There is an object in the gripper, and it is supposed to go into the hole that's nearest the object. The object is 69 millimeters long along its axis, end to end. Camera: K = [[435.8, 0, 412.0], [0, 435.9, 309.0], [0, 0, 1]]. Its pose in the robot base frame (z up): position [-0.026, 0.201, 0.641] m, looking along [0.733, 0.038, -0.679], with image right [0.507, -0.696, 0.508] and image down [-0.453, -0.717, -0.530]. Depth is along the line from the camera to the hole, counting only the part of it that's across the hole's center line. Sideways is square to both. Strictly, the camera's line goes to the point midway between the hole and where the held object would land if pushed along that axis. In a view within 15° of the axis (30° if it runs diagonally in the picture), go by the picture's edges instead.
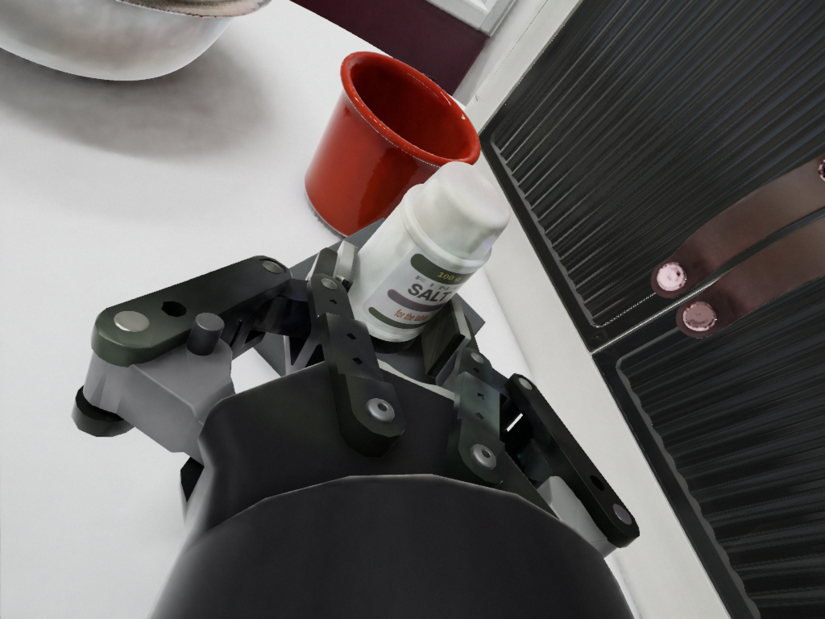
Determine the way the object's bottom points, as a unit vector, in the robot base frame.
[0.01, 0.01, -1.00]
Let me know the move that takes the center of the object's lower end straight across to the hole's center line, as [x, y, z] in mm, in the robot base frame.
[0.0, -0.6, 0.0]
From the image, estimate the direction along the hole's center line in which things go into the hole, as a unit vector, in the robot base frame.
[0.00, 0.00, -1.00]
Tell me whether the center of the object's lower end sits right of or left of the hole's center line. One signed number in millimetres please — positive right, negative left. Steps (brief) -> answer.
Bottom at [383, 298], hole at [376, 309]
Gap along the axis ≈ 8.3 mm
Pushed straight in, it lands at [375, 308]
Its miss has a component of 1.3 px left
Scale that way ≈ 2.21 px/mm
Offset = 1.3 / 2.21 = 0.6 mm
=> -0.6
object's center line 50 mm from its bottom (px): [447, 223]
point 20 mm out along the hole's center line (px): [397, 283]
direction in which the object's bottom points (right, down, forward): [-0.51, 0.52, 0.68]
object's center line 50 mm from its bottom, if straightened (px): [447, 222]
